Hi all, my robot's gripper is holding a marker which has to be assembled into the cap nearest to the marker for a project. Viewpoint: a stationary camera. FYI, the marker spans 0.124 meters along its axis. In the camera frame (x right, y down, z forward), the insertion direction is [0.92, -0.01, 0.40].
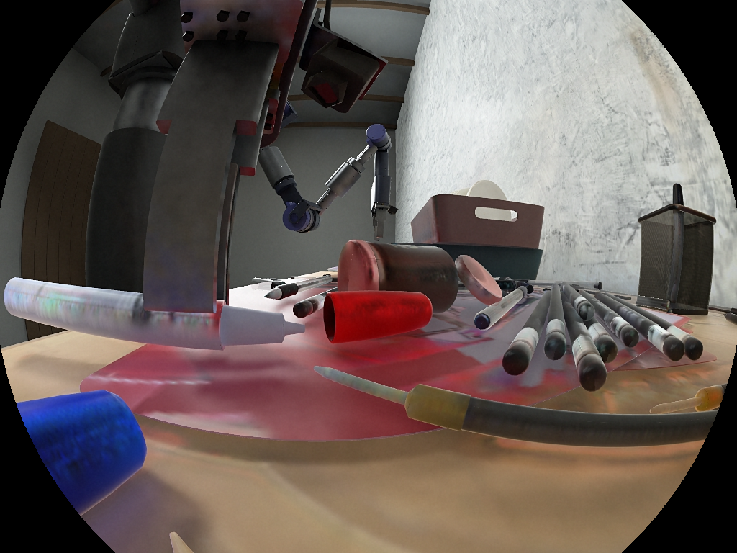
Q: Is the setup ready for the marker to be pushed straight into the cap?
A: Not yet. Tilt the marker's back end 5° toward the bottom of the picture, pivoting on its leading end. Shift the marker 2.8 mm toward the top of the picture. Then guide it straight in.
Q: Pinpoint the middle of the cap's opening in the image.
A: x=328, y=317
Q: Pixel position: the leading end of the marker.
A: x=304, y=328
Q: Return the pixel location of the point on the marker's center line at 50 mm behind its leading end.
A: x=147, y=318
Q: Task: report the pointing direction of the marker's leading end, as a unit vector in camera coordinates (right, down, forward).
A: [0.92, 0.07, 0.38]
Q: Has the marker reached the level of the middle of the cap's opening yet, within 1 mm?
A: no
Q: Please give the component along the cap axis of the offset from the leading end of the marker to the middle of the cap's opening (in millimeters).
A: 7.8 mm
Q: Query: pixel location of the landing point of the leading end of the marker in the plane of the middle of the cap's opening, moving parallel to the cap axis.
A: x=329, y=326
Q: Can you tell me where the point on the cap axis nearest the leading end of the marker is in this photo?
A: x=304, y=319
